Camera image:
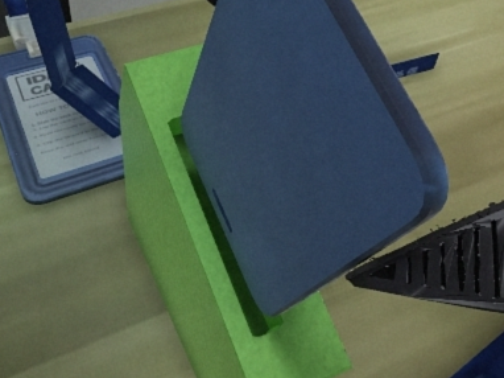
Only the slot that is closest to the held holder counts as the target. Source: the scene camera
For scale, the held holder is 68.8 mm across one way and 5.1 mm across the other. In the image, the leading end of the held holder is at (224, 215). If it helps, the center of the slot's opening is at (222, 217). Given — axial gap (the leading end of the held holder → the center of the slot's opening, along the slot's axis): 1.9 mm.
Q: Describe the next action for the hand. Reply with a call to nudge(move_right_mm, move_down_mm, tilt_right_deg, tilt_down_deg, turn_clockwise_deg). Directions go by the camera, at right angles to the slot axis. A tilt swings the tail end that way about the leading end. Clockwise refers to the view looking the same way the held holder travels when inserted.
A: nudge(-0.2, 0.2, 0, 1, 1)

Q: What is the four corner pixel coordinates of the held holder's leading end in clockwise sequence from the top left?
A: (181, 135), (195, 130), (271, 303), (257, 310)

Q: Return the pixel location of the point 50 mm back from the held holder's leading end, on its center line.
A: (263, 154)

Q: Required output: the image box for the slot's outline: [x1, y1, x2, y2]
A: [166, 111, 285, 339]

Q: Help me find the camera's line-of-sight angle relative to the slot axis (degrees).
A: 20°

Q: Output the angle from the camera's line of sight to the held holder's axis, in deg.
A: 21°

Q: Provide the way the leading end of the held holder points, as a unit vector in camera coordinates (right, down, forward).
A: [-0.21, 0.47, 0.86]

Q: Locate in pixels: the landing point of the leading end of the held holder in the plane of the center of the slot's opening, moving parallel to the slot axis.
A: (223, 217)

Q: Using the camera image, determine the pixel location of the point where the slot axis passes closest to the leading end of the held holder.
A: (223, 215)
